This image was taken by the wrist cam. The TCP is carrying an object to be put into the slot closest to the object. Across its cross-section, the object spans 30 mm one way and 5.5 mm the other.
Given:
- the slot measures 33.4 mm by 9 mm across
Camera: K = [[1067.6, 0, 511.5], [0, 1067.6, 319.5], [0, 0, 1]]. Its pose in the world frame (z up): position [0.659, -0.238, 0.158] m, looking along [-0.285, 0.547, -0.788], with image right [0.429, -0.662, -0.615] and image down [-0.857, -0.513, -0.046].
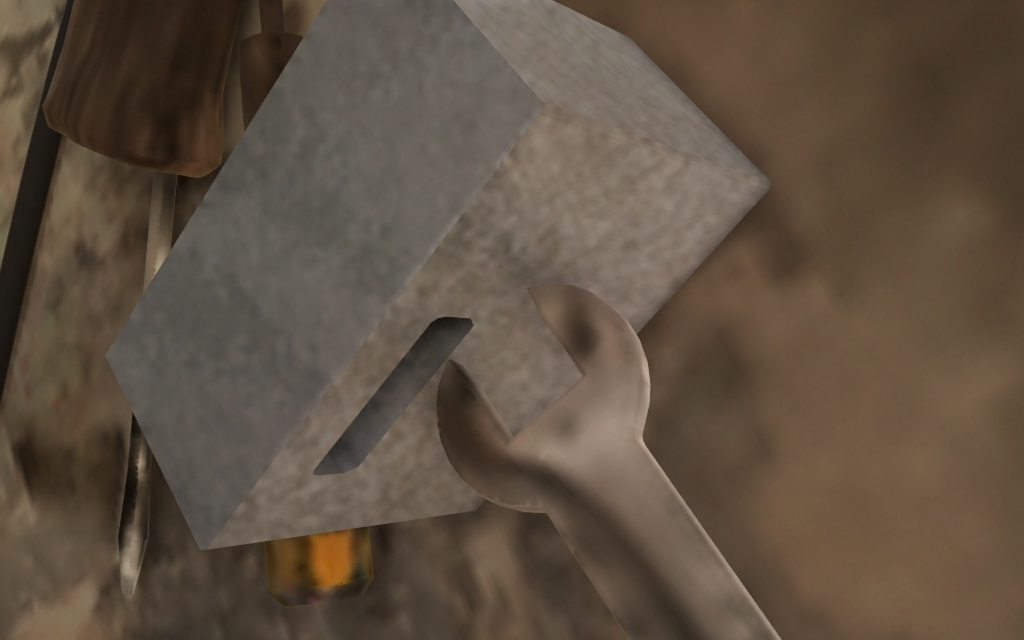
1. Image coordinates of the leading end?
[494, 327]
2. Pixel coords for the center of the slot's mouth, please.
[392, 399]
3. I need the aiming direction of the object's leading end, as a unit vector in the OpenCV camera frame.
[-0.50, -0.69, 0.52]
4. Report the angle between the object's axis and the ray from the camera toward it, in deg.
58°
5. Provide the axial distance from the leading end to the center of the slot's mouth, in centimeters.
0.3 cm
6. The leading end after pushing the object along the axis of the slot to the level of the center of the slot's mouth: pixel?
[483, 312]
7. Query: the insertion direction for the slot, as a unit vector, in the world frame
[0.25, 0.97, 0.00]
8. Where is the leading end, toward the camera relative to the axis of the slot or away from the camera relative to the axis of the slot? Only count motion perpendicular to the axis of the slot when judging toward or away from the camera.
Toward
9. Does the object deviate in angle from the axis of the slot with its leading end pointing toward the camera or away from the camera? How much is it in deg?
Away, 4°
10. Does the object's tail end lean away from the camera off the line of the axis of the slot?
No
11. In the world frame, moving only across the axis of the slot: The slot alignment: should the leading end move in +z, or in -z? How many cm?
+z, 0.4 cm
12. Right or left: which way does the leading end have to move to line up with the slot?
Left
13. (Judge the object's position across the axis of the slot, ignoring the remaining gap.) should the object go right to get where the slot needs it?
no
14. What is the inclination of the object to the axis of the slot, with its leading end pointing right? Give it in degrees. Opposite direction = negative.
1
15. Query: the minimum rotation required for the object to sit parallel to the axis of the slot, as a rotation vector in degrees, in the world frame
[4, -1, -1]
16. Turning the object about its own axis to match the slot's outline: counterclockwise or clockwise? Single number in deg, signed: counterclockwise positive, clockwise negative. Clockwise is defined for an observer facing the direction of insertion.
16
